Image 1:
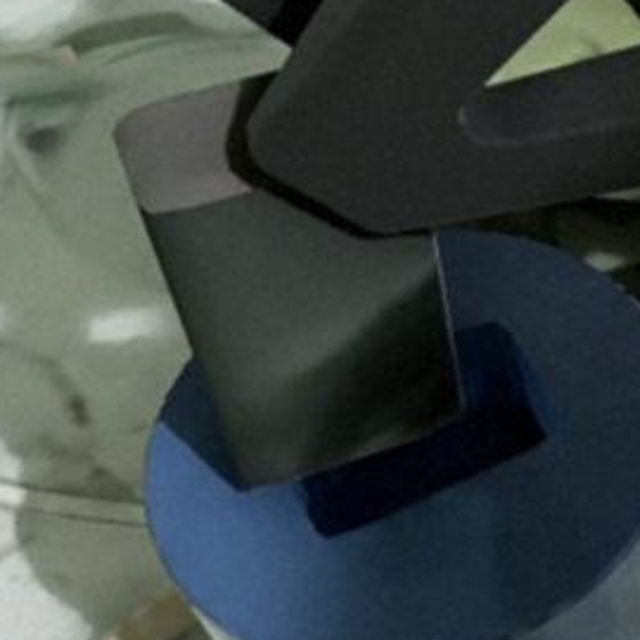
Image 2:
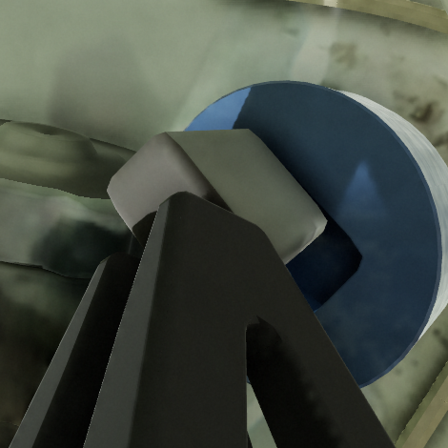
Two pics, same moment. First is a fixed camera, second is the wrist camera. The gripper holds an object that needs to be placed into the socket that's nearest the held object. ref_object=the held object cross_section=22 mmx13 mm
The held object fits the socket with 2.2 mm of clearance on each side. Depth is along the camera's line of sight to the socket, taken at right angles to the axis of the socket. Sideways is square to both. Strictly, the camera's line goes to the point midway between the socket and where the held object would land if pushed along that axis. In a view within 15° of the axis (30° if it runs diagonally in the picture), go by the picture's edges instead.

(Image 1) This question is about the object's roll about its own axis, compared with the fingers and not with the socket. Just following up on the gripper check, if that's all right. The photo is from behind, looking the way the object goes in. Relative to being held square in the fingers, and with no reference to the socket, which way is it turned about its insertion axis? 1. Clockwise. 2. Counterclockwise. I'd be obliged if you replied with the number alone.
2
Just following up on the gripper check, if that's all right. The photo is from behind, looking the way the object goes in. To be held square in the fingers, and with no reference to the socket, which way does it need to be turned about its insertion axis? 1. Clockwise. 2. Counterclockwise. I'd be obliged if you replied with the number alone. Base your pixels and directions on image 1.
1
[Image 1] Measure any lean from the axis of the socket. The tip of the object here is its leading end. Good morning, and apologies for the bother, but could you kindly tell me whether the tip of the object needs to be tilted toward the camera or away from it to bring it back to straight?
Away
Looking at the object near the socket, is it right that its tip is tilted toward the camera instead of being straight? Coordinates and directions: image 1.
Yes
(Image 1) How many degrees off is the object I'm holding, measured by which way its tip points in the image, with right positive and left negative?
-5.5°
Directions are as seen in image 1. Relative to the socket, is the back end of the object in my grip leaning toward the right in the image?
Yes
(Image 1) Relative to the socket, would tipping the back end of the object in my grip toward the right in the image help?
No
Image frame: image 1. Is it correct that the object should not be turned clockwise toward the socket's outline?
Yes
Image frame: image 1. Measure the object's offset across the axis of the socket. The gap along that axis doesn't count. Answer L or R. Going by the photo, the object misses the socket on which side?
L
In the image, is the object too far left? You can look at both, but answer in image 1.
Yes
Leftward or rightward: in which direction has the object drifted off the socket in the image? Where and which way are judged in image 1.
Leftward
